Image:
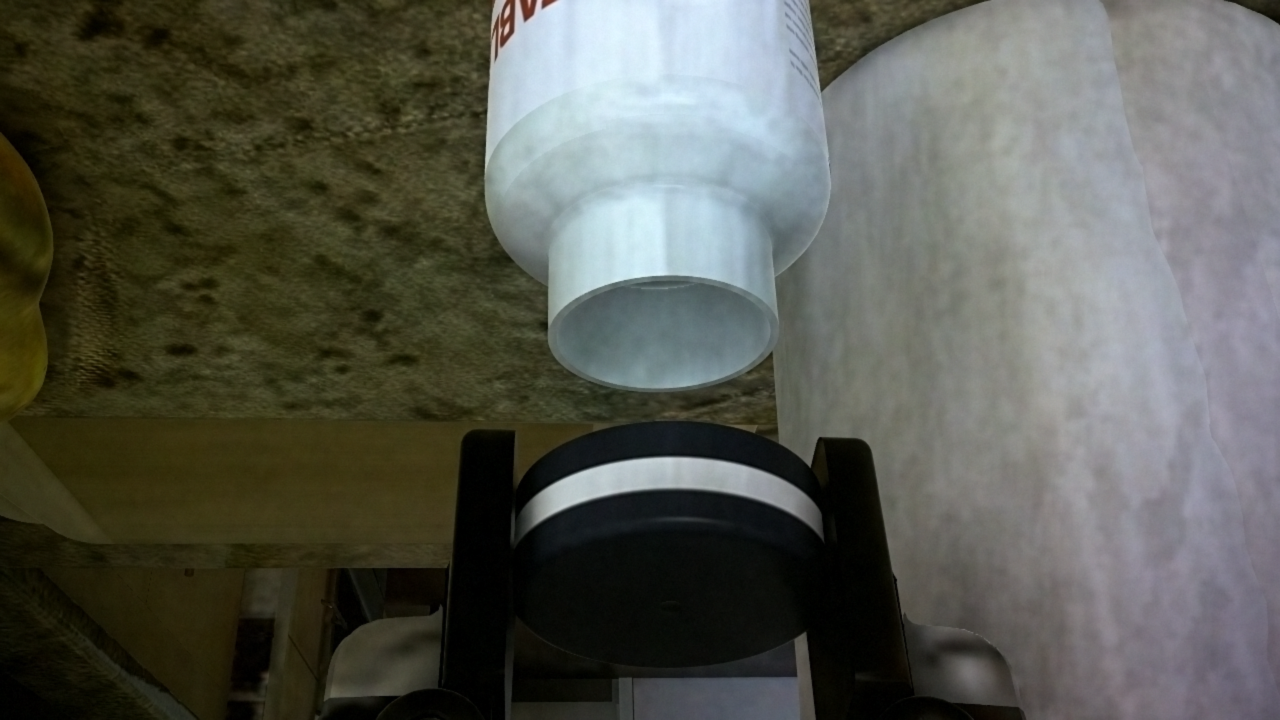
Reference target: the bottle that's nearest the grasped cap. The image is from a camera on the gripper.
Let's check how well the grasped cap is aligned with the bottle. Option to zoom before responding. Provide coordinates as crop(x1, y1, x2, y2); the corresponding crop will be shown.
crop(380, 140, 960, 720)
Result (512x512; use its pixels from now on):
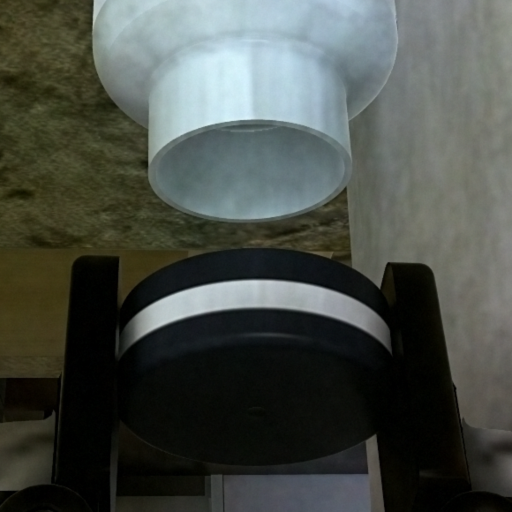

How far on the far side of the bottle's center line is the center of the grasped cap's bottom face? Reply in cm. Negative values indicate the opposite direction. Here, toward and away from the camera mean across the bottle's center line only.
0.3

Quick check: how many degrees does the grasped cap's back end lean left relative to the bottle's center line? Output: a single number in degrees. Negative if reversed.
1

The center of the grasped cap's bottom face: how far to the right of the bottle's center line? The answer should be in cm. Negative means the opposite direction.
0.0

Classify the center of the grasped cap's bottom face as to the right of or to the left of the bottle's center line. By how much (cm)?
0.0 cm

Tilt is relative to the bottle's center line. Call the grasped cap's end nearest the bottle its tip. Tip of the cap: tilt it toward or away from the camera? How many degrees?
Toward, 8°

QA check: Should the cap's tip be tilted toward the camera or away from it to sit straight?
The tip should be tilted 8° toward the camera.
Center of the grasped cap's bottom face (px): (254, 322)
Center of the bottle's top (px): (250, 175)
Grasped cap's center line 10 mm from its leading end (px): (255, 383)
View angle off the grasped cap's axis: 59°
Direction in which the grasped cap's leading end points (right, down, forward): [0.00, -0.79, 0.61]
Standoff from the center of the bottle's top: 2.3 cm
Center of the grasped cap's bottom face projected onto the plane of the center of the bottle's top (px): (248, 185)
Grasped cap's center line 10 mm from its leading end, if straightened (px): (257, 387)
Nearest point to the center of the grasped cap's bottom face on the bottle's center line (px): (256, 313)
